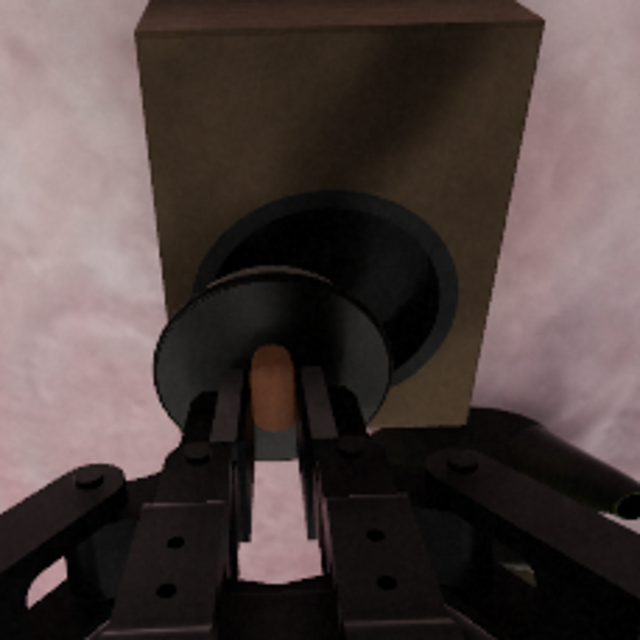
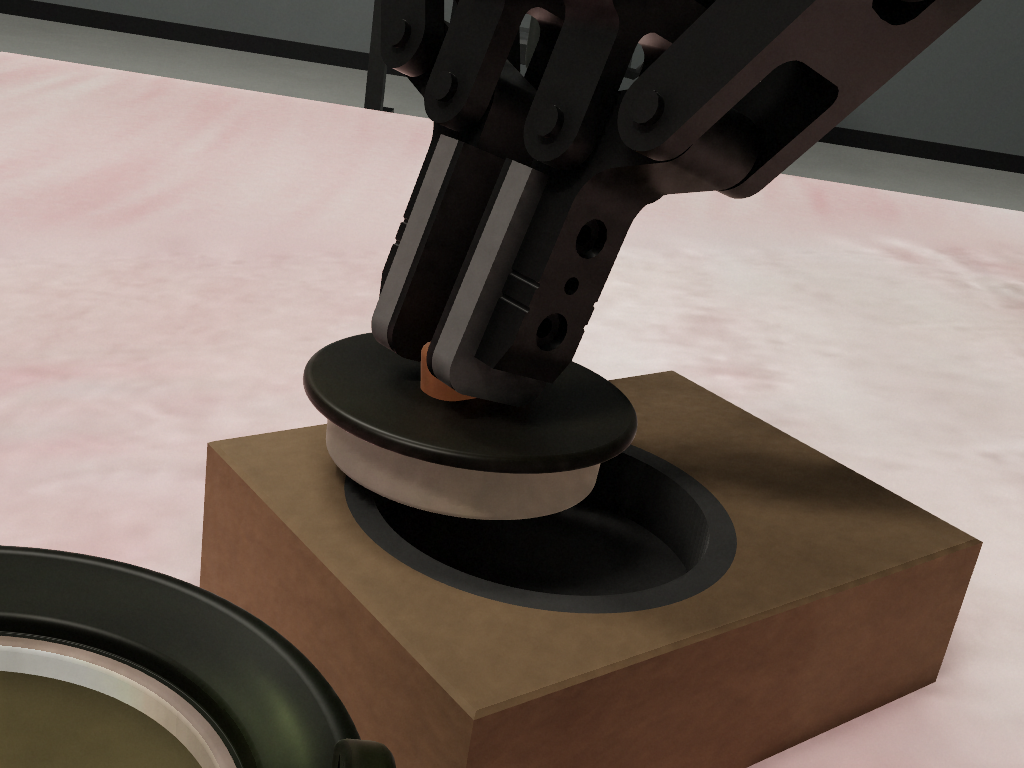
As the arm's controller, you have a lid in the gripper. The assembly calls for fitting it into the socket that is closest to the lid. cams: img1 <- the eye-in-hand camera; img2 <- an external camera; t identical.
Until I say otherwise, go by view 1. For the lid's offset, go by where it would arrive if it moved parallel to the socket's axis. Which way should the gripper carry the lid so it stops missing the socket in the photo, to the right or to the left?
It should carry it to the right.
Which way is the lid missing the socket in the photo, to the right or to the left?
It's missing it to the left.
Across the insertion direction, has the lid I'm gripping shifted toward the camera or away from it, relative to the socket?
It has shifted away from the camera.
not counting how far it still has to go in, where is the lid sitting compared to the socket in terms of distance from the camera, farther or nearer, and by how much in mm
farther, 6.7 mm
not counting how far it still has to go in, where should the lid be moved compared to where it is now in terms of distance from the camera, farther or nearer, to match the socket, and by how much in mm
nearer, 6.7 mm
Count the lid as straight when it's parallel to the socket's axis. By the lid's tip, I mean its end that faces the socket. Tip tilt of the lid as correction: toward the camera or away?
As correction, the tip should be tilted 2° toward the camera.
